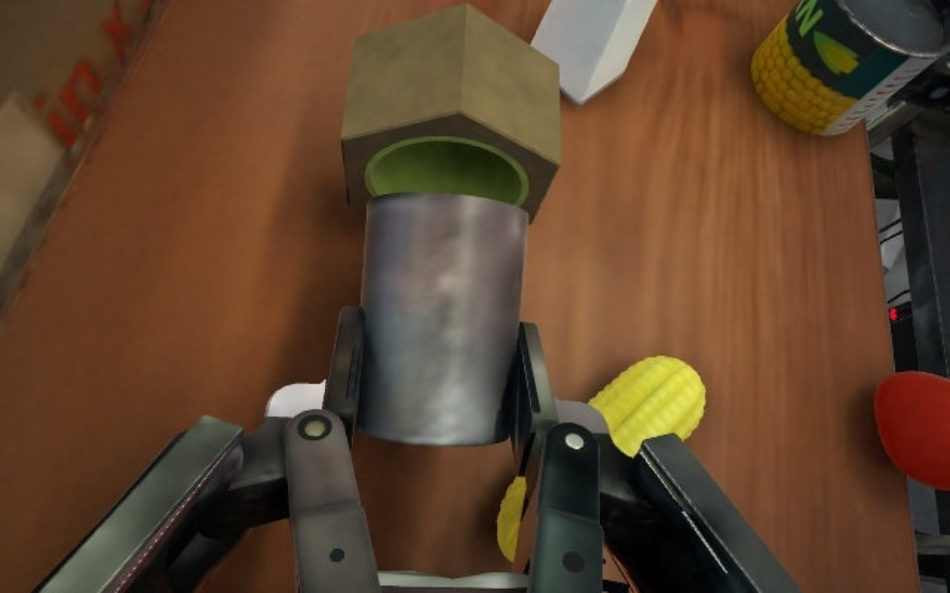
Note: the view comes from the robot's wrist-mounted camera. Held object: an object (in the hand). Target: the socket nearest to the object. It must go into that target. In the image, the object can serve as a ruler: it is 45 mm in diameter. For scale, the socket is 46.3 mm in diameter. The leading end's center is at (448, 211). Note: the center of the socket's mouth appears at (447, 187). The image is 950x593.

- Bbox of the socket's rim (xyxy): [371, 140, 522, 223]
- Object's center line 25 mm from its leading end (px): (441, 300)
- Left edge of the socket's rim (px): (371, 181)
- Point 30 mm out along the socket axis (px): (441, 275)
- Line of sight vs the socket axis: 58°
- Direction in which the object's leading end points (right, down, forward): [0.08, -1.00, 0.06]
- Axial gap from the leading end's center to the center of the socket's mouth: 1.54 cm
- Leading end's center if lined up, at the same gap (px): (444, 231)
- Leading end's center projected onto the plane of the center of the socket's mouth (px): (451, 165)

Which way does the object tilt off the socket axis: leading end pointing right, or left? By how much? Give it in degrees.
1° right

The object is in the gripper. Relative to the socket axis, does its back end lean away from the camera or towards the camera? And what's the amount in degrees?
18° away

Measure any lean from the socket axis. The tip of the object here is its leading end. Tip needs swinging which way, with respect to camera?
Away from the camera.

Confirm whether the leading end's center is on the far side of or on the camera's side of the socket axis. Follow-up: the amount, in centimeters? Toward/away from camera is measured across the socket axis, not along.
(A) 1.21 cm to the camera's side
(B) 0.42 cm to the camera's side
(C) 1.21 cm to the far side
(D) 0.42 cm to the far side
A

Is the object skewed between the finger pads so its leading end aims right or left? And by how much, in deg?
0°
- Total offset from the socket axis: 1.22 cm
